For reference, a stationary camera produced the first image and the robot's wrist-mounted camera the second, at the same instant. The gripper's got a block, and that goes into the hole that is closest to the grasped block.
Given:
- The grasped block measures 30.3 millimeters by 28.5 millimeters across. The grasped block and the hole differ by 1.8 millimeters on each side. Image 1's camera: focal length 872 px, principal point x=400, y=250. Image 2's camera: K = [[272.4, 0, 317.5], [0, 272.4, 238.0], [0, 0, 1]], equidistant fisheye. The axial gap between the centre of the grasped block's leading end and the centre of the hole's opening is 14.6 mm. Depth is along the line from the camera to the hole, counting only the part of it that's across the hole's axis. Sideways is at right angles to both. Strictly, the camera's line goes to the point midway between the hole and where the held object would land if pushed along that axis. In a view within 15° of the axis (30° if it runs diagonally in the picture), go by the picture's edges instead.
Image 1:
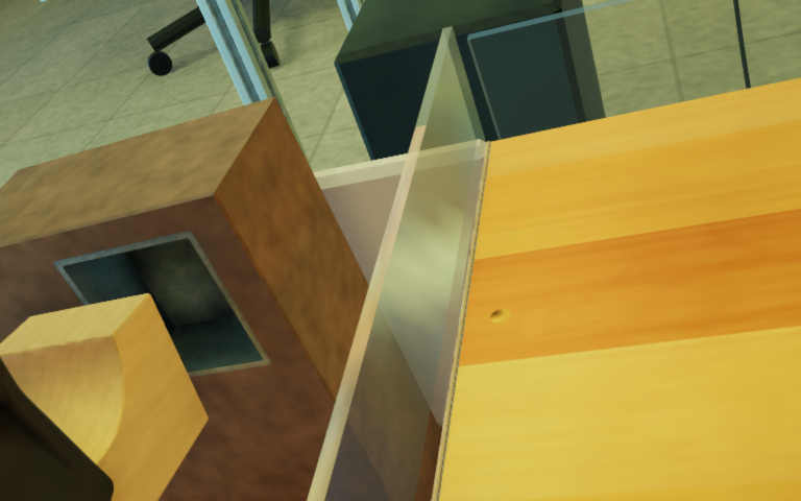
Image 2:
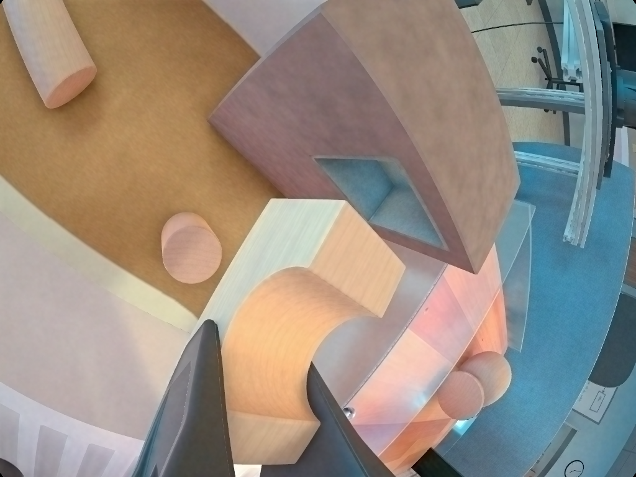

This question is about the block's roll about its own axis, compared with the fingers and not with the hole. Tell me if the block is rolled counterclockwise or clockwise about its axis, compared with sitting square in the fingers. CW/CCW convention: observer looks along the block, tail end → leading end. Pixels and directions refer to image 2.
Clockwise

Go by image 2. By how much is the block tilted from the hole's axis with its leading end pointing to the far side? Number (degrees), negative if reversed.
6

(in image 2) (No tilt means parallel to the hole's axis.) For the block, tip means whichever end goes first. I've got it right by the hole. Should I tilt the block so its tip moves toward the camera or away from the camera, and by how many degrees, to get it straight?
Tip toward the camera, 6°

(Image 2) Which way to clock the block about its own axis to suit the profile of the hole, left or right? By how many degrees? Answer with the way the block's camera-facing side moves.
Left, 2°

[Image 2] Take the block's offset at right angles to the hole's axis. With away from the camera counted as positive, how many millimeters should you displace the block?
2.0 mm

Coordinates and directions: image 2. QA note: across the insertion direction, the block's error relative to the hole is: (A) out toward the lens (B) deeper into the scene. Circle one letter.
A

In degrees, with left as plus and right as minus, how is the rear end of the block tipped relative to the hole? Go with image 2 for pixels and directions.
-9°
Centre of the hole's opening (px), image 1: x=164, y=314
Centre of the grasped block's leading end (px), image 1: x=120, y=367
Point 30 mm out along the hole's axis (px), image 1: x=101, y=420
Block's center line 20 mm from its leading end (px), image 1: x=69, y=429
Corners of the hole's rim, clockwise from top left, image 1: x=61, y=266, x=188, y=237, x=263, y=360, x=144, y=379
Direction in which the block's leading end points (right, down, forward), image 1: [0.19, -0.45, 0.88]
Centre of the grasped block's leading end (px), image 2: x=336, y=230
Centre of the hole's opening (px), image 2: x=377, y=200
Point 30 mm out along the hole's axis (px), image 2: x=312, y=285
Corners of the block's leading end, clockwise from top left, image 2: x=270, y=197, x=346, y=198, x=407, y=266, x=331, y=248
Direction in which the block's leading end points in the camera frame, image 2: [0.48, -0.84, 0.24]
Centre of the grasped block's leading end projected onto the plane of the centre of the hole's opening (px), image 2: x=368, y=189
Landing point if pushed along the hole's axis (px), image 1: x=150, y=319
